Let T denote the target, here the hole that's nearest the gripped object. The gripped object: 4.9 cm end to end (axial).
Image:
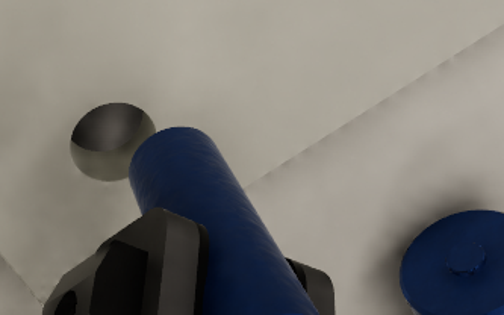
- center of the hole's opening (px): (113, 143)
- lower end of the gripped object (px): (174, 167)
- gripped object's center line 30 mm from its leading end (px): (228, 276)
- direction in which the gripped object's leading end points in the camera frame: [-0.26, -0.34, 0.91]
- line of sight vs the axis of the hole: 29.6°
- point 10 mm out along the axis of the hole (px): (123, 168)
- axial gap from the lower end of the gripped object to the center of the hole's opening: 24.0 mm
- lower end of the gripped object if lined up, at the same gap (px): (139, 208)
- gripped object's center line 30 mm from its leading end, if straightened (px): (226, 274)

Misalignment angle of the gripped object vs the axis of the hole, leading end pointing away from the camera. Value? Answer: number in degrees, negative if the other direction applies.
-0.8

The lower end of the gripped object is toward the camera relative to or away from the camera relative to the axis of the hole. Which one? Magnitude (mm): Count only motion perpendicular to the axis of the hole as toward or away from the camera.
toward, 4.7 mm

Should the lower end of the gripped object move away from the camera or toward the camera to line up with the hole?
away
